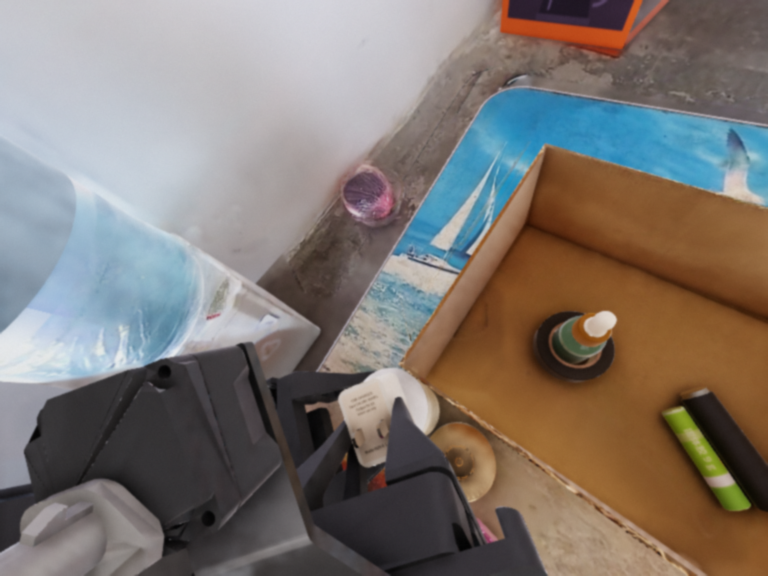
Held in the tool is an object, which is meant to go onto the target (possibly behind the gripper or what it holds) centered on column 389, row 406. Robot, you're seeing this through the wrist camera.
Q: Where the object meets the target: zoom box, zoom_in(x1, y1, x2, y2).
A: zoom_in(330, 330, 470, 470)
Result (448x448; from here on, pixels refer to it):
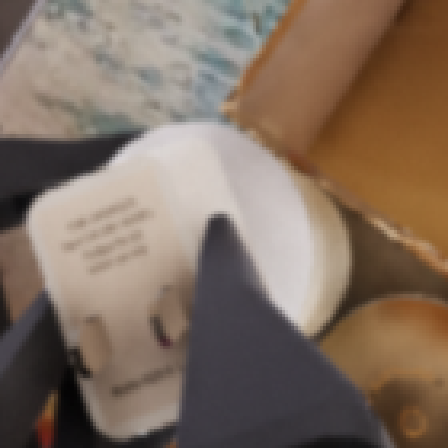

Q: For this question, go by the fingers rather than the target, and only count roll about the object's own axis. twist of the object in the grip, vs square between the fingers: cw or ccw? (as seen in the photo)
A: ccw

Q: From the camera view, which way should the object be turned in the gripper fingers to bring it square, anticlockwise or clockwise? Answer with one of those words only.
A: clockwise

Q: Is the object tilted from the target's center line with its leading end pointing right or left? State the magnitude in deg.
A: Left, 2°

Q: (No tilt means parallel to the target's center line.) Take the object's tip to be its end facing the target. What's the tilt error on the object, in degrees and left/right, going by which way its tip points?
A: 2° left

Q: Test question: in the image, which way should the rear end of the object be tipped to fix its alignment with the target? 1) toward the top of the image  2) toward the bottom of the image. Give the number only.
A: 1

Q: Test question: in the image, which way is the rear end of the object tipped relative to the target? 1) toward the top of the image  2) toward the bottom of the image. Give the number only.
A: 2

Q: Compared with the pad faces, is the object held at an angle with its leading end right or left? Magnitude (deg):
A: 0°
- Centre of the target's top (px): (190,245)
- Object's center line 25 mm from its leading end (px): (160,268)
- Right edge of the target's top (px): (312,244)
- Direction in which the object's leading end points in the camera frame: [0.20, 0.19, 0.96]

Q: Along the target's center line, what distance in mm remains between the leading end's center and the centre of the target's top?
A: Unclear from nearly end-on: roughly 0 to 22 mm. A side view would help.
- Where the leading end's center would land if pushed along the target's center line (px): (191,246)
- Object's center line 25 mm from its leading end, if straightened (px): (155,241)
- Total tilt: 11°
